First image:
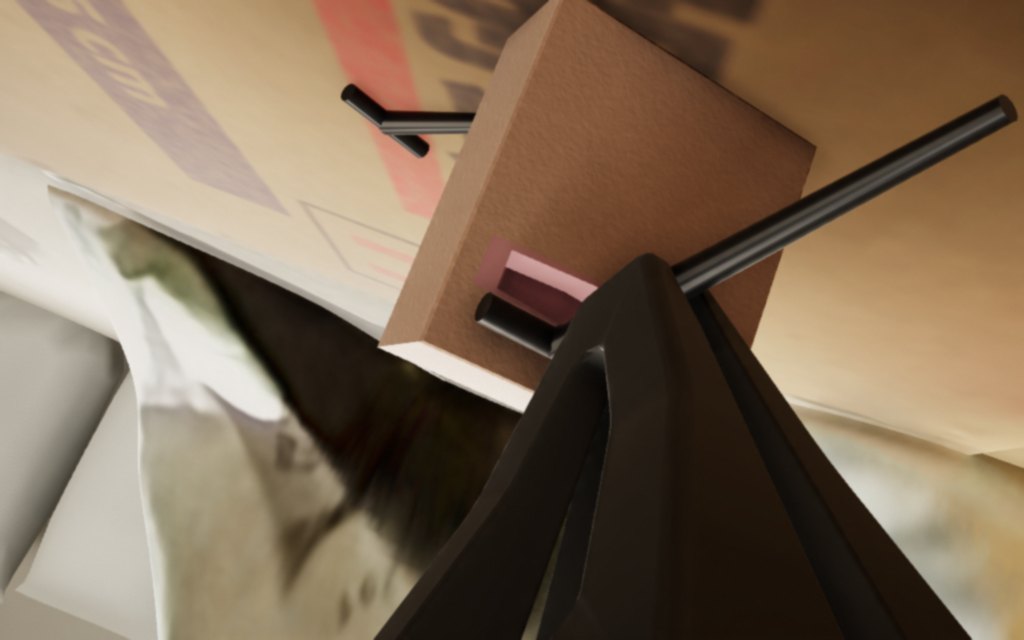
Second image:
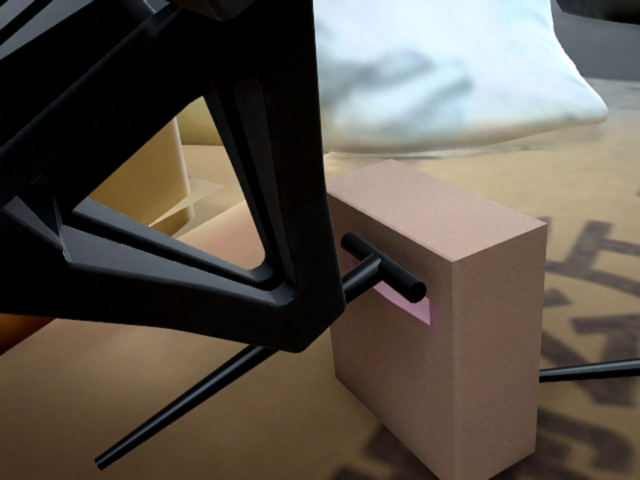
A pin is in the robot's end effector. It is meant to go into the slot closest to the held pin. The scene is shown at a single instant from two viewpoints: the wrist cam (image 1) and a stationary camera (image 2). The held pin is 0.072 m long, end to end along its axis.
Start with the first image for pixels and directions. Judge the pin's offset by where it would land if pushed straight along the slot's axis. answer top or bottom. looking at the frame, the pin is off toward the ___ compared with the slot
bottom

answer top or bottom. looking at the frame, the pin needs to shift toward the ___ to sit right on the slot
top

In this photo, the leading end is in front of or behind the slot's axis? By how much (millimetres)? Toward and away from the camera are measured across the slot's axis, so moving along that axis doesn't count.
8 mm in front

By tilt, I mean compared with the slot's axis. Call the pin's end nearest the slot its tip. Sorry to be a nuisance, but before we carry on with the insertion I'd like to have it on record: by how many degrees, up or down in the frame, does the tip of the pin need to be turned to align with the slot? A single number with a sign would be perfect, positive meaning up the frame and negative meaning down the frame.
+15°

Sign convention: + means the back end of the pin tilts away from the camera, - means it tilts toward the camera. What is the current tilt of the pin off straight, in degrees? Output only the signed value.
+13

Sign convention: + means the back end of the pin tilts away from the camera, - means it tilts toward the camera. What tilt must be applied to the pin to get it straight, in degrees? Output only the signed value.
-13
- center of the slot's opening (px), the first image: [585, 309]
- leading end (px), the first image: [551, 350]
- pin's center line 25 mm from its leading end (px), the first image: [659, 293]
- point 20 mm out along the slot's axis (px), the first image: [652, 299]
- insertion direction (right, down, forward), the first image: [-0.39, 0.06, 0.92]
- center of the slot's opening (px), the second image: [387, 284]
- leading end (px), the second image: [389, 258]
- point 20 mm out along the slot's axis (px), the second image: [312, 314]
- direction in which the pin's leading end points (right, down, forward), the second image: [0.81, -0.55, 0.20]
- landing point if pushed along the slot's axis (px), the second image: [395, 256]
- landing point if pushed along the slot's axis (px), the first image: [547, 351]
